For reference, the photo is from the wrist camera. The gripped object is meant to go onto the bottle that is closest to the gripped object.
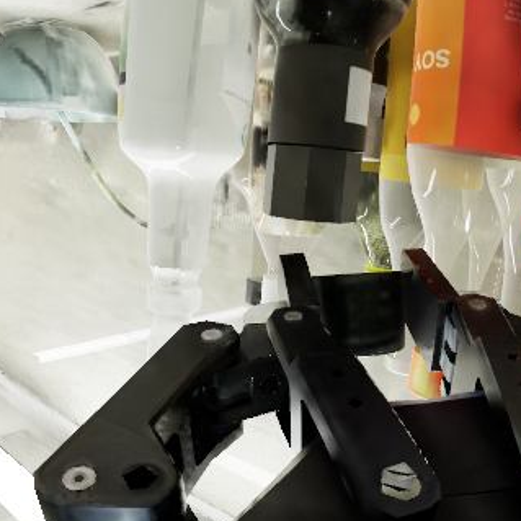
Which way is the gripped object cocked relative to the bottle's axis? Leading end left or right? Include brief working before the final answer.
Leading end at (349, 274)
20 mm back along its center line: (353, 338)
If it were straight, that would be at (342, 335)
The difference has a component of 10.6 px right
At about 3.16 px/mm, that's 10.6 / 3.16 = 3.4 mm
Its back end leans asin(3.4 / 20) = 10° that way, so its leading end points left
Answer: Left

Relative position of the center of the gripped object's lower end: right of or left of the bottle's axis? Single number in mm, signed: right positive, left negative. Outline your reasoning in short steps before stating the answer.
Leading end at (349, 274), bottle at (308, 217)
Gap along the axis ≈ 16.6 mm
Pushed straight on, it lands at (355, 221)
Its miss has a component of 47.1 px right
Scale that way ≈ 3.27 px/mm
Offset = 47.1 / 3.27 = 14.4 mm
Answer: 14.4

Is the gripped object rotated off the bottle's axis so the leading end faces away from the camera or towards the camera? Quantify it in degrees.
Away, 11°

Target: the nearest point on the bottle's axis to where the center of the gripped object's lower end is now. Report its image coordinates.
(303, 270)
